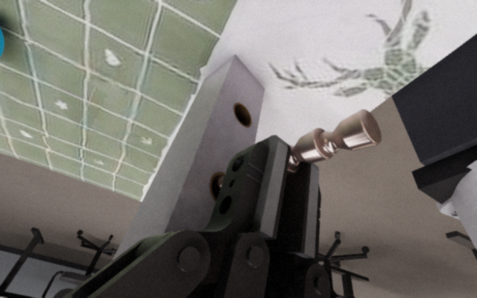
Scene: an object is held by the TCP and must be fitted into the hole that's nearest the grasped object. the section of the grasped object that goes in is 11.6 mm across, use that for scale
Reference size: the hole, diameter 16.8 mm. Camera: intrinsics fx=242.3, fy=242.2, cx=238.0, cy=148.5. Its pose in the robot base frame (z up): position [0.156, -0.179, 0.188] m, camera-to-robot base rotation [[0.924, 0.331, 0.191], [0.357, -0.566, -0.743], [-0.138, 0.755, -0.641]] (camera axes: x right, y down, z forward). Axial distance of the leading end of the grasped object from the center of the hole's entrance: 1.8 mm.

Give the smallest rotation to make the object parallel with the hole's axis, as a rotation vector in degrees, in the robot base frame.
[-7, 4, -9]
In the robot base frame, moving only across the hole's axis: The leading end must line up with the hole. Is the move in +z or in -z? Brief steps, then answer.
Move down in the image ≈ 2.6 mm, along [0.61, -0.31, 0.73]
Move away from the camera ≈ 0.3 mm, along [0.65, -0.33, -0.68]
z: 2.6 × 0.73 + 0.3 × -0.68 = 1.7 mm
Answer: +z
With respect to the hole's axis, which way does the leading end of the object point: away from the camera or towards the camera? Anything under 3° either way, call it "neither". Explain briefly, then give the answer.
If it were straight, the object would be seen about 48° from end-on
It's seen about 36° from end-on
Its back end leans 48 - 36 = 12° towards the camera, so its leading end points away from the camera
Answer: Away
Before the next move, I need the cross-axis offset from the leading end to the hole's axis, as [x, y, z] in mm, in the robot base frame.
[1.8, -0.9, 1.7]
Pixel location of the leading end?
(223, 184)
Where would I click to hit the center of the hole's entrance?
(223, 189)
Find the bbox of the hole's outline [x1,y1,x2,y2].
[211, 174, 234, 204]
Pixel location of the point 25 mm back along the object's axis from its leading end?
(253, 172)
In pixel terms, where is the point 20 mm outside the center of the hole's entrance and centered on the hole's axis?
(251, 178)
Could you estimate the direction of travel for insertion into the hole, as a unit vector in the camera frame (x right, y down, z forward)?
[-0.73, 0.36, 0.58]
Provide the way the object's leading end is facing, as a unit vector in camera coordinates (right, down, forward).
[-0.60, 0.33, 0.73]
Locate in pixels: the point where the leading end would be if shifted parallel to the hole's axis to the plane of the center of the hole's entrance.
(221, 185)
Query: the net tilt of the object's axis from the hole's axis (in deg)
12
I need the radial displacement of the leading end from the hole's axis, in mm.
2.6
